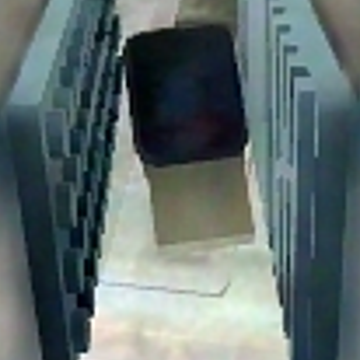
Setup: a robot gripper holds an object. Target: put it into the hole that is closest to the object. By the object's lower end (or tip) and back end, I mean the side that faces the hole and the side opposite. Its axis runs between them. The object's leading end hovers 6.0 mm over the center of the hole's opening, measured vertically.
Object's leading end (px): (190, 147)
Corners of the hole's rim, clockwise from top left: (136, 74), (267, 81), (227, 294), (79, 278)
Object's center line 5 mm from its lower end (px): (190, 132)
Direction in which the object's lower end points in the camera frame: [0.06, 0.32, 0.95]
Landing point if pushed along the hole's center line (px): (196, 173)

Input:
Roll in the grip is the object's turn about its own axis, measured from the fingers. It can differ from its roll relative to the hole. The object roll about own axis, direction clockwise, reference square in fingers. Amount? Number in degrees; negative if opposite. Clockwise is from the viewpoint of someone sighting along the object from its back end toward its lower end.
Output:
-6

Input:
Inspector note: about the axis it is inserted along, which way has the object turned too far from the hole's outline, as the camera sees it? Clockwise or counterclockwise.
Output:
counterclockwise

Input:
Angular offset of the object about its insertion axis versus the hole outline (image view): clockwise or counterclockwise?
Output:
counterclockwise

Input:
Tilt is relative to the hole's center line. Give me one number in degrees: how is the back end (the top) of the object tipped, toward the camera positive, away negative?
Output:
+15°

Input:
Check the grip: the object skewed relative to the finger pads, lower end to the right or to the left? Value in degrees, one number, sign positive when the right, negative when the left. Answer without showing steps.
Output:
1

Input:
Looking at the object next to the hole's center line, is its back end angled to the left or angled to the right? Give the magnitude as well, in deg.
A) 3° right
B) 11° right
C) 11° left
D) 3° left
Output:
A
